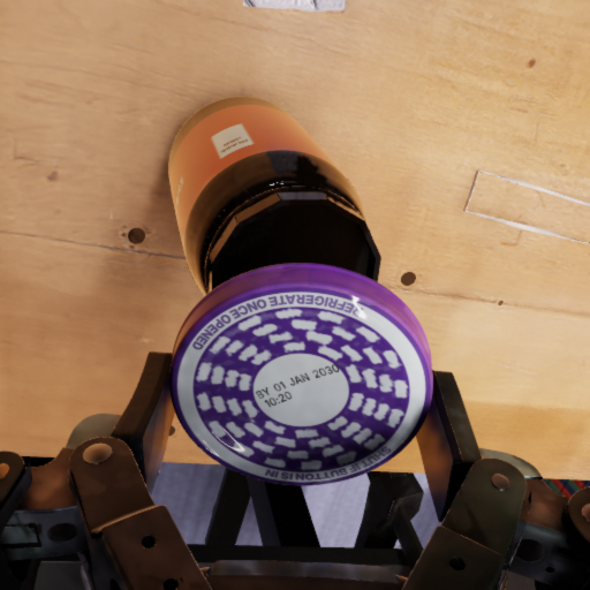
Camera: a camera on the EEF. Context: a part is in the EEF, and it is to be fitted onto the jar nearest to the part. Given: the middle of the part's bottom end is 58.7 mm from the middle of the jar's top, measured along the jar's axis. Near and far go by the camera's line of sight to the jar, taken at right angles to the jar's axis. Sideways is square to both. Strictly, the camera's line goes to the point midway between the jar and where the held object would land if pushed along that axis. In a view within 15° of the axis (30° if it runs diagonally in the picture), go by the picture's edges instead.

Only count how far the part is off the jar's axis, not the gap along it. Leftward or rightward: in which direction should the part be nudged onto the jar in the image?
Rightward

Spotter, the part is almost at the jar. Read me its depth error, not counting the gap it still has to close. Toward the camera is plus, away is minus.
+9.3 mm

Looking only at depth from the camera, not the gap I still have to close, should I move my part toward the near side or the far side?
Toward the far side.

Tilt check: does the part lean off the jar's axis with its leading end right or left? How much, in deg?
14° right
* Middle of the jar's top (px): [297, 281]
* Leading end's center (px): [301, 373]
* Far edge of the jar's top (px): [326, 345]
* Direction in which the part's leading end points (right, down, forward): [0.02, -0.54, 0.84]
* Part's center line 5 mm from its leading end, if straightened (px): [305, 385]
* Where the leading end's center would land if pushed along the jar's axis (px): [259, 272]
